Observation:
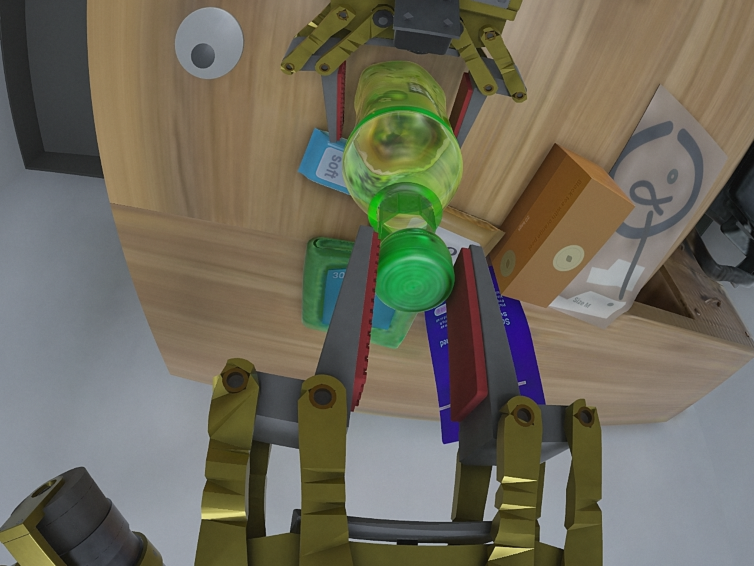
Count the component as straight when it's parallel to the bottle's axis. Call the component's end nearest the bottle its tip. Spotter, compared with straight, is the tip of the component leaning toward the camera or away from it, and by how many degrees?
Away from the camera, 4°

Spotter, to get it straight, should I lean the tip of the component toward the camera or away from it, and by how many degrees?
Toward the camera, 4°

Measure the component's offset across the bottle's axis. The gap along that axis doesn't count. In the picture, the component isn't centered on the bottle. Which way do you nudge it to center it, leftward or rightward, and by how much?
Leftward, 2 mm

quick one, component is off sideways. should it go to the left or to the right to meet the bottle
to the left

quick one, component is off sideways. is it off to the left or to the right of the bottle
to the right

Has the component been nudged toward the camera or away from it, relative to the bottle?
Away from it
